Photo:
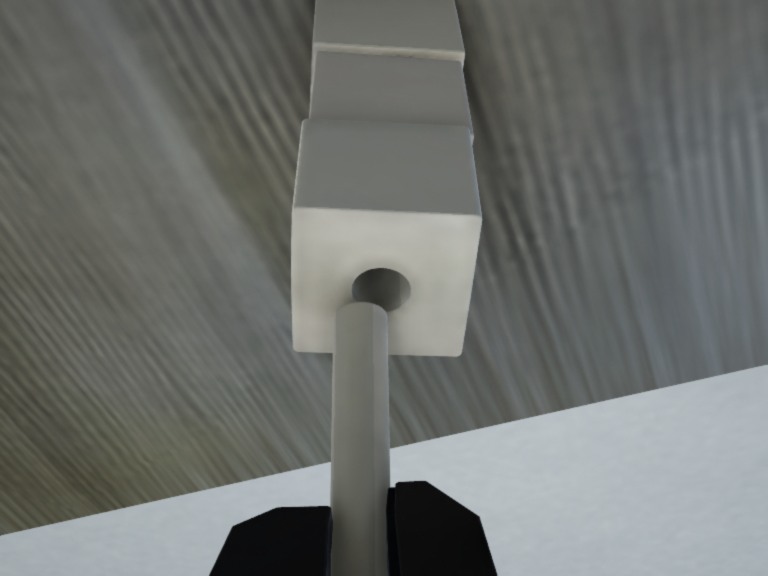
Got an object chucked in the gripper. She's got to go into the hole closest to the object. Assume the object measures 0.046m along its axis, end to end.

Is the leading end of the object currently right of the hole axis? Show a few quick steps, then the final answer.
Leading end at (360,314), hole at (381,291)
Gap along the axis ≈ 2.1 mm
Pushed straight in, it lands at (360,305)
Its miss has a component of 21.0 px left
Scale that way ≈ 6.19 px/mm
Offset = 21.0 / 6.19 = 3.4 mm
Answer: No

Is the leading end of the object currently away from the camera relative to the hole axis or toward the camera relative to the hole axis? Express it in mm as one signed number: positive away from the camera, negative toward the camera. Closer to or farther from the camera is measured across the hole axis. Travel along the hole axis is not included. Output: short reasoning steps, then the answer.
Leading end at (360,314), hole at (381,291)
Gap along the axis ≈ 2.1 mm
Pushed straight in, it lands at (360,305)
Its miss has a component of 14.0 px away from the camera
Scale that way ≈ 4.61 px/mm
Offset = 14.0 / 4.61 = 3.0 mm
Answer: 3.0

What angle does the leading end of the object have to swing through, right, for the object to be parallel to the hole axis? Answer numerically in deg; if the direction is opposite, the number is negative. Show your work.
Leading end at (360,314)
30 mm back along its center line: (360,494)
If it were straight, that would be at (359,464)
The difference has a component of 0.0 px right
At about 7.18 px/mm, that's 0.0 / 7.18 = 0.0 mm
Its tail end leans asin(0.0 / 30) = 0° that way
Answer: 0

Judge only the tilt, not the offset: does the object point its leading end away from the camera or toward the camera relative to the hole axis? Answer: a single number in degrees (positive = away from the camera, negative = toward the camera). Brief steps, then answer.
Leading end at (360,314)
30 mm back along its center line: (360,494)
If it were straight, that would be at (359,464)
The difference has a component of 37.8 px away from the camera
At about 4.39 px/mm, that's 37.8 / 4.39 = 8.6 mm
Its tail end leans asin(8.6 / 30) = 17° that way, so its leading end points toward the camera
Answer: -17
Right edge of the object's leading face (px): (387,313)
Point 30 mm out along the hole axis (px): (384,437)
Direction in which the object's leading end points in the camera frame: [-0.01, -0.85, 0.53]
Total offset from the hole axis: 4.6 mm
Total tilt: 17 degrees
